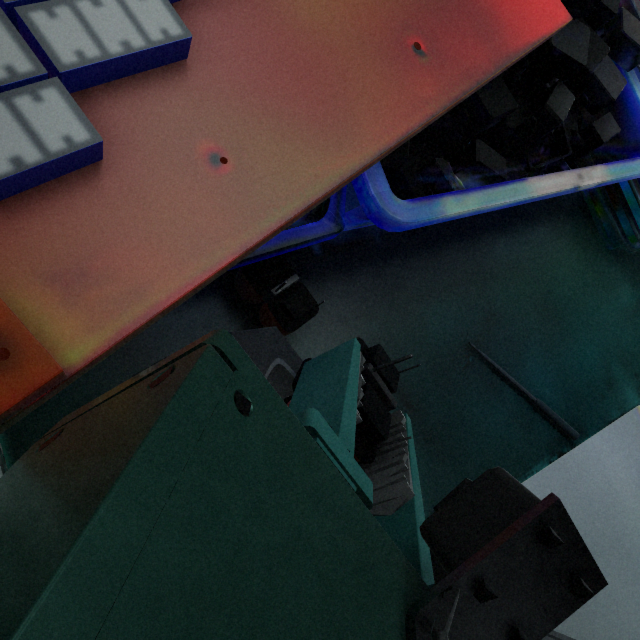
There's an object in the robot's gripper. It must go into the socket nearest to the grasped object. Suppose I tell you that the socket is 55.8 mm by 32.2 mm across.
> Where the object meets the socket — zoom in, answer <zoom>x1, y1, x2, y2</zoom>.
<zoom>190, 270, 490, 570</zoom>
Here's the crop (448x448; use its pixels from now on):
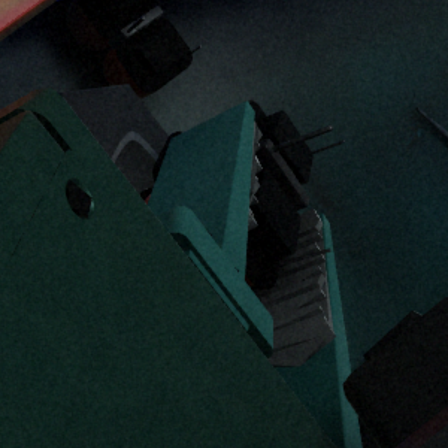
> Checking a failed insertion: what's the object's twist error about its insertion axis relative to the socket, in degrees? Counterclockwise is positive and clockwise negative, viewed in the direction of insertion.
-2°
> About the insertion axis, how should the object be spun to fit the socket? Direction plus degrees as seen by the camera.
CCW 2°
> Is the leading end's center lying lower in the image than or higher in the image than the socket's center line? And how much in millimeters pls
1.8 mm lower
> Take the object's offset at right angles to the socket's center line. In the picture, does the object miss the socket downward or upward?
It misses downward in the picture.
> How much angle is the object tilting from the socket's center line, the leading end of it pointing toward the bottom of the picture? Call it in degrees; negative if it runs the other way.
-1
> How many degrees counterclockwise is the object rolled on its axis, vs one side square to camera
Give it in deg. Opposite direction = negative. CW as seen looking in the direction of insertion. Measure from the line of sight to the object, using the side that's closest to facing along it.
32
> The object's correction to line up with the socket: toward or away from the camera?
Toward
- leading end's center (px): [175, 216]
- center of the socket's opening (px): [134, 224]
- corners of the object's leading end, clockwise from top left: [173, 127], [222, 194], [178, 322], [114, 244]
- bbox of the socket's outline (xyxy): [74, 141, 181, 324]
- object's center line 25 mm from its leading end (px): [247, 190]
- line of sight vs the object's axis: 56°
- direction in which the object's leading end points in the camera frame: [-0.79, 0.38, 0.48]
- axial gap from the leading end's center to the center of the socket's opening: 12.7 mm
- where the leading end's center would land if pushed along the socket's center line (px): [142, 228]
